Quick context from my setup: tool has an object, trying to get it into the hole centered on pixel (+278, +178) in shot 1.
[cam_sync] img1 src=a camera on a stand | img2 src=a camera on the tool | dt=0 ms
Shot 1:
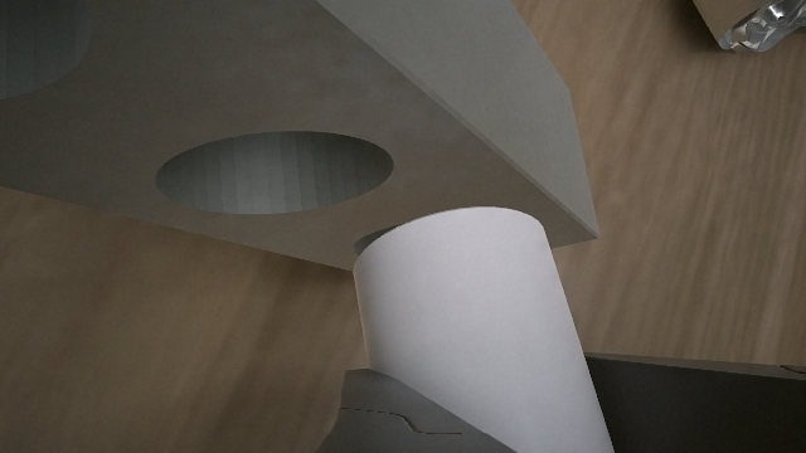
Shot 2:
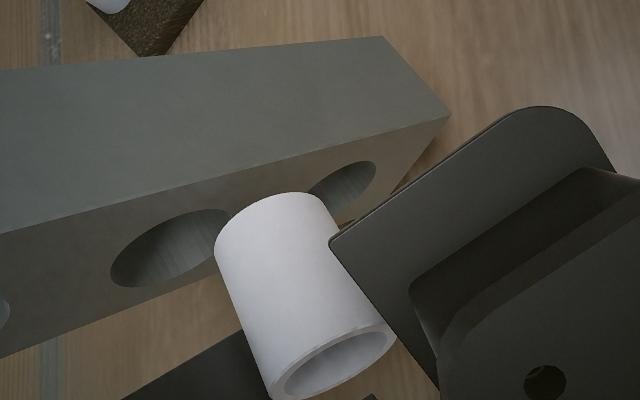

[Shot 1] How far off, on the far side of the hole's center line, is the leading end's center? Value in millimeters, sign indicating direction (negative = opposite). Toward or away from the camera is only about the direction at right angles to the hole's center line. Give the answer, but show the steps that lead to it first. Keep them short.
Shot 1: leading end at (449, 256), hole at (278, 178)
Shot 2: leading end at (271, 233), hole at (176, 249)
Let g be the gap along the axis, d the offset away from shot 1's camera, and s the offset to the right in shot 1
s ≈ 27.2 mm
In shot 1 it looks 15.5 mm out along the axis: 0.94 g + 0.34 d - 0.04 s = 15.5
In shot 2 it looks 24.6 mm across the axis (right is positive): 0.68 d + 0.73 s = 24.6
Solving: g = 15.1 mm, d = 7.0 mm
Final answer: 7.0
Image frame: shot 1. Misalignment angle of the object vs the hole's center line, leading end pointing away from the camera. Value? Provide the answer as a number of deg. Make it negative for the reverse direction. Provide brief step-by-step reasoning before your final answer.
If it were straight, the object would be seen about 78° from end-on
It's seen about 65° from end-on
Its rear end leans 78 - 65 = 13° closer to the camera, so its leading end points farther from the camera
Final answer: 13
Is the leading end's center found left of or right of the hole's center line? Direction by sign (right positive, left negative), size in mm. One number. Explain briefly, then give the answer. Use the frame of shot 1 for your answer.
Leading end at (449, 256), hole at (278, 178)
Gap along the axis ≈ 15.2 mm
Pushed straight in, it lands at (436, 173)
Its miss has a component of 157.4 px right
Scale that way ≈ 5.8 px/mm
Offset = 157.4 / 5.8 = 27.1 mm
Final answer: 27.1
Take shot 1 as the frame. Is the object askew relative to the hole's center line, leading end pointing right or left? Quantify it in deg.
3 deg left
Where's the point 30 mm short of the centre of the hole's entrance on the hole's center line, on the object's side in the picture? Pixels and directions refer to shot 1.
(294, 359)
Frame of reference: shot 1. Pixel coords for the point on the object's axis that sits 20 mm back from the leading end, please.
(475, 366)
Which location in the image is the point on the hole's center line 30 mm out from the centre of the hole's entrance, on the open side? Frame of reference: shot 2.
(221, 336)
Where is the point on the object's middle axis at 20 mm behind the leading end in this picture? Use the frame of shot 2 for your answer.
(300, 292)
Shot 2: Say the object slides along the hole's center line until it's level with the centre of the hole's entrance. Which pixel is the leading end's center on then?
(246, 192)
